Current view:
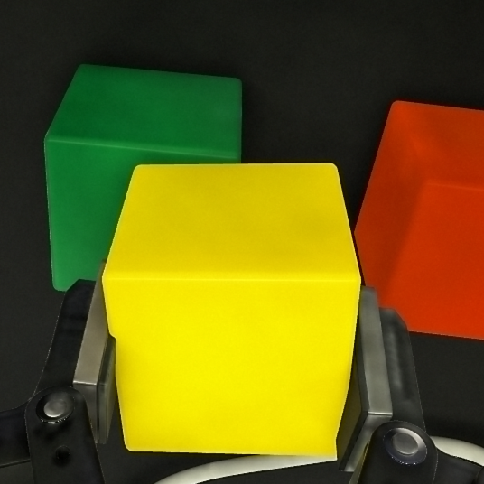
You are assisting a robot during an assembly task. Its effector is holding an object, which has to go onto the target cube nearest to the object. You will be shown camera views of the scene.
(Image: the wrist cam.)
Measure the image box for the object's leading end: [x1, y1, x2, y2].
[134, 159, 337, 322]
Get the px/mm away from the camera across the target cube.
3.1
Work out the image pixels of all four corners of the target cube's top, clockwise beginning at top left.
[42, 137], [242, 155], [221, 308], [51, 292]
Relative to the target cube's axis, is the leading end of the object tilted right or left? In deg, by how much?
right, 1°
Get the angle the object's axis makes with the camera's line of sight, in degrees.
32°
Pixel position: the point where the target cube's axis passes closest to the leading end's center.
[137, 238]
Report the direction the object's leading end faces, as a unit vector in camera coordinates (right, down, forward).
[0.08, -0.58, 0.81]
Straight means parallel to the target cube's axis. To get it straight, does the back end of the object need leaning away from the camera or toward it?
Away from the camera
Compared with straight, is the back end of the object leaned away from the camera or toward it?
Toward the camera
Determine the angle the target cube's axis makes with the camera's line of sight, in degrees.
35°
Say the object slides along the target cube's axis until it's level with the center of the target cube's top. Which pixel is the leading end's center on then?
[235, 238]
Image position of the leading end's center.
[235, 247]
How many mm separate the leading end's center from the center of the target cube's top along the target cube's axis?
4.4 mm
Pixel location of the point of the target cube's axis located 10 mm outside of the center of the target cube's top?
[134, 251]
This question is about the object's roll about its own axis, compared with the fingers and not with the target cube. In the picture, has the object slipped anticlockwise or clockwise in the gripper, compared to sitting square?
anticlockwise
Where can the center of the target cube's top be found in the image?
[139, 229]
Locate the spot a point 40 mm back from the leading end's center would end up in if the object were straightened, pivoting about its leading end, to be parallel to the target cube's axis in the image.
[233, 352]
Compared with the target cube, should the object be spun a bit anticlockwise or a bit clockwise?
clockwise
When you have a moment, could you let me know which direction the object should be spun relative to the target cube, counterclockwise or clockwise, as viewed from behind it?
Clockwise
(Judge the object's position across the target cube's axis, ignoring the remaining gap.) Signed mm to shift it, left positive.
25.9 mm
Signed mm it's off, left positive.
-25.9 mm
